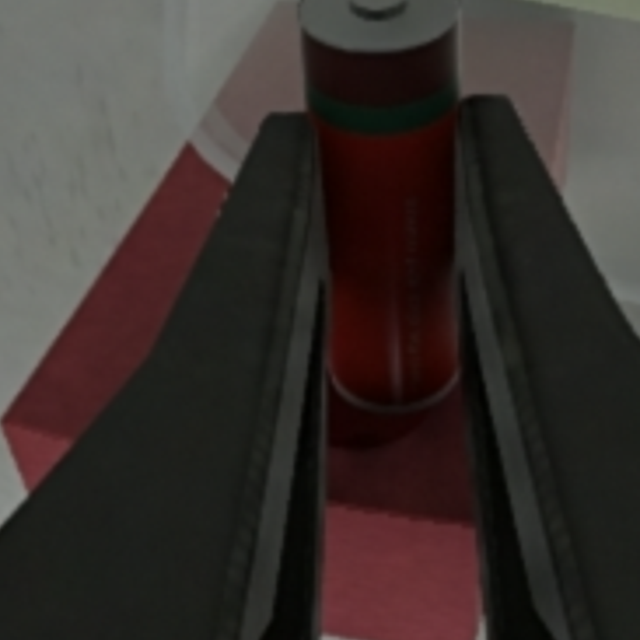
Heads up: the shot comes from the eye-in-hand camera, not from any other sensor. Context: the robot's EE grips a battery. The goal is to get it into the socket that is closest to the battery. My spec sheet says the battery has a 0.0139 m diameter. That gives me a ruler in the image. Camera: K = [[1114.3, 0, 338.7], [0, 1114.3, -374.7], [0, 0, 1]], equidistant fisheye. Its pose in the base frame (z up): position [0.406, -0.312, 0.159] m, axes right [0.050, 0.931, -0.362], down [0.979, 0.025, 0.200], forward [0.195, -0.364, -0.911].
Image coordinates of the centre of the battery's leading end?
(395, 367)
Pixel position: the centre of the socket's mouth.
(356, 391)
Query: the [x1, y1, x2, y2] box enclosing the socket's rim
[278, 337, 435, 449]
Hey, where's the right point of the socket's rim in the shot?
(435, 386)
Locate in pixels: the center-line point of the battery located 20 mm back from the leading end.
(389, 244)
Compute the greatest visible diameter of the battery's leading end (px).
129
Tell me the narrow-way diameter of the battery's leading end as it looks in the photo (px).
92
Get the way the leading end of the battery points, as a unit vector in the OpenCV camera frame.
[0.05, 0.97, 0.22]
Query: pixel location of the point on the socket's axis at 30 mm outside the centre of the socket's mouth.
(343, 192)
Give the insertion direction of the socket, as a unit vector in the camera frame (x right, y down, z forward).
[0.05, 0.98, 0.20]
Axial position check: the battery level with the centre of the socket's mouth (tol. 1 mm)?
yes
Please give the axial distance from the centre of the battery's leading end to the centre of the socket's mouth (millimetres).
0.8
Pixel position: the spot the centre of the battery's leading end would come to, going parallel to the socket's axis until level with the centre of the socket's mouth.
(395, 371)
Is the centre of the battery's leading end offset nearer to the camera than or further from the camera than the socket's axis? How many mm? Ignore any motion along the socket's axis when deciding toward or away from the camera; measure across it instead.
2.7 mm further
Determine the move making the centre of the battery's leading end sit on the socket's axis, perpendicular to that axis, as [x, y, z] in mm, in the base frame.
[0.0, -3.0, 4.1]
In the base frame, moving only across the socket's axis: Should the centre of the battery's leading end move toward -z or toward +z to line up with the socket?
+z
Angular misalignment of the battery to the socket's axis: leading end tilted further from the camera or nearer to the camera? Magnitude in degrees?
1° further
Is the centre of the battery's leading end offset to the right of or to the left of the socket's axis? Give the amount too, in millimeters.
4.3 mm right
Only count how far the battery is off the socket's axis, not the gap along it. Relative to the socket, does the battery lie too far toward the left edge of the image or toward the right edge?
It lies too far toward the right edge.
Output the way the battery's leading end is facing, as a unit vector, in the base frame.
[1.00, 0.00, -0.02]
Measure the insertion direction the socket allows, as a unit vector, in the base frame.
[1.00, 0.00, 0.00]
